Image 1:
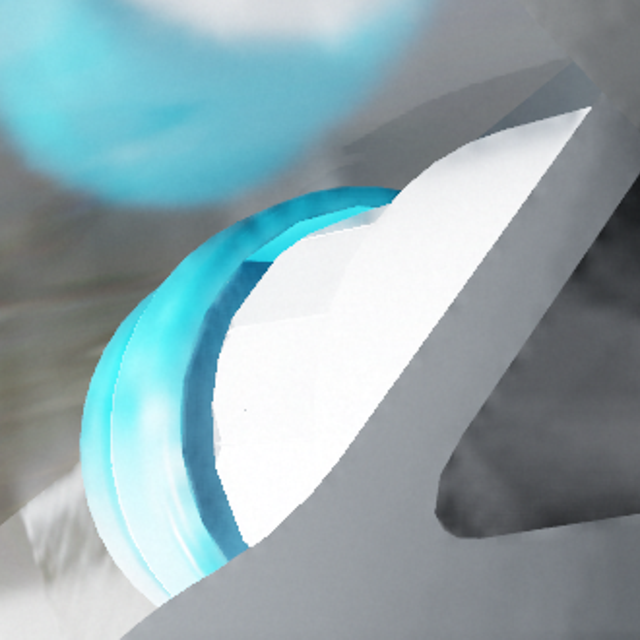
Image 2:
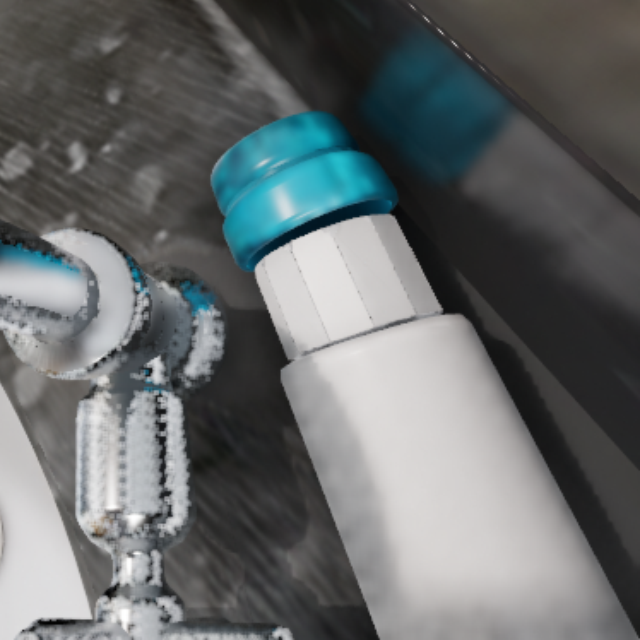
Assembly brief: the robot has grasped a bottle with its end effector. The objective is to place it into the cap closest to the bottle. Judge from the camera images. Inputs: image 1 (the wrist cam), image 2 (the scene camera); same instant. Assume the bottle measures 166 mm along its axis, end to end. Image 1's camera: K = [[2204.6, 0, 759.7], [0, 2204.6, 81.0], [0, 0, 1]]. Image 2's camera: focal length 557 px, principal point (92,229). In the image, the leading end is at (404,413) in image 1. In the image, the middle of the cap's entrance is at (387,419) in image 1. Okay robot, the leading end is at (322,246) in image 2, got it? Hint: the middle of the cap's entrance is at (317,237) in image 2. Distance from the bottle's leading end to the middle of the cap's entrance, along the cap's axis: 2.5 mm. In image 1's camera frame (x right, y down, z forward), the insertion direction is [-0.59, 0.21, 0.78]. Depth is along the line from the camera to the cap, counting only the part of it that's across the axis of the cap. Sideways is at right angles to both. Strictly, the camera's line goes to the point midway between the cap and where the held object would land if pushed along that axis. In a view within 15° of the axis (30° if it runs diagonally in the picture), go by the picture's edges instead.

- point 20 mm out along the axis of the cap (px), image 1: (510,395)
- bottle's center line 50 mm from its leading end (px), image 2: (423,469)
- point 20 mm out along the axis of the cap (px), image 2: (358,315)
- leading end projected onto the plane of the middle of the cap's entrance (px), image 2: (318,237)
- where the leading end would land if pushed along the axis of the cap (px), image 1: (390,416)
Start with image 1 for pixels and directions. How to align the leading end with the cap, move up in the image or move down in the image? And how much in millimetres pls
down, 0.2 mm
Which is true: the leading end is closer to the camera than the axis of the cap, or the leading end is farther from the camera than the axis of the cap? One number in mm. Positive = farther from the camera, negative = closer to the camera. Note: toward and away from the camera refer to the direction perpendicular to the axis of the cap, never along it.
0.3
